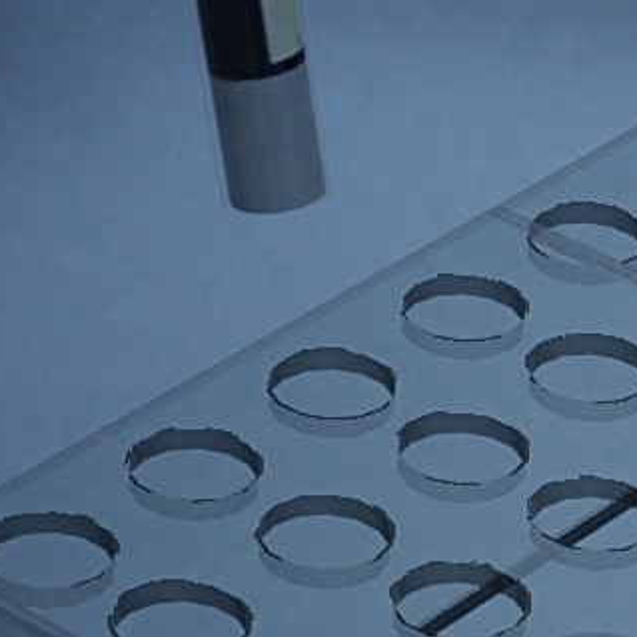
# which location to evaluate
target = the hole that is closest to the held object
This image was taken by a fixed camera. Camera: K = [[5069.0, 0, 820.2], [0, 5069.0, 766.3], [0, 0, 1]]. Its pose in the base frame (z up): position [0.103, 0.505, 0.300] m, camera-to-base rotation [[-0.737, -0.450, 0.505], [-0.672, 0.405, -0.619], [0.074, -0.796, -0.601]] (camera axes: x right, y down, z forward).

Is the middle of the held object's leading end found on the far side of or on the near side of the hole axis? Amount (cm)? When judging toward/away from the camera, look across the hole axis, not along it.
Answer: 0.1 cm to the far side
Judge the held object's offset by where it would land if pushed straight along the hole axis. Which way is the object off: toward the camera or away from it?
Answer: Away from the camera, 1 mm.
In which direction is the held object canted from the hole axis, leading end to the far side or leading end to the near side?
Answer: Near side
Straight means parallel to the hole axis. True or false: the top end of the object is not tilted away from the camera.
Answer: False
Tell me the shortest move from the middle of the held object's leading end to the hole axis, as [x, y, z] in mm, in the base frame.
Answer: [-3.9, -2.4, 0.0]
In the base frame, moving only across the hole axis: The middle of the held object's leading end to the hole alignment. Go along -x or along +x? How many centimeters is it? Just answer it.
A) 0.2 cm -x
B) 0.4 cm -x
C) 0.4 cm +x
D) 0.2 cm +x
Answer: B
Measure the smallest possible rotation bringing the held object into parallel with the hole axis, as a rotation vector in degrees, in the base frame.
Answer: [1, -13, 0]
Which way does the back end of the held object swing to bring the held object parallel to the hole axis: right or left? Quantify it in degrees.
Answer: 9° right
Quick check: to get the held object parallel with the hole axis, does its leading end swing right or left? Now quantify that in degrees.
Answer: 9° left
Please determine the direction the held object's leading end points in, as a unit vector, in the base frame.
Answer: [-0.22, -0.01, -0.97]
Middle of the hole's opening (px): (325, 532)
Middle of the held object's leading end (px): (278, 194)
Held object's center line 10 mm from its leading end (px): (259, 83)
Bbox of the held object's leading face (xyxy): [221, 172, 334, 216]
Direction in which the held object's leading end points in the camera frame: [0.10, 0.87, 0.48]
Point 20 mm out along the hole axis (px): (328, 340)
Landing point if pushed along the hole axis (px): (274, 523)
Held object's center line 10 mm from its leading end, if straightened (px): (279, 90)
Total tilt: 13°
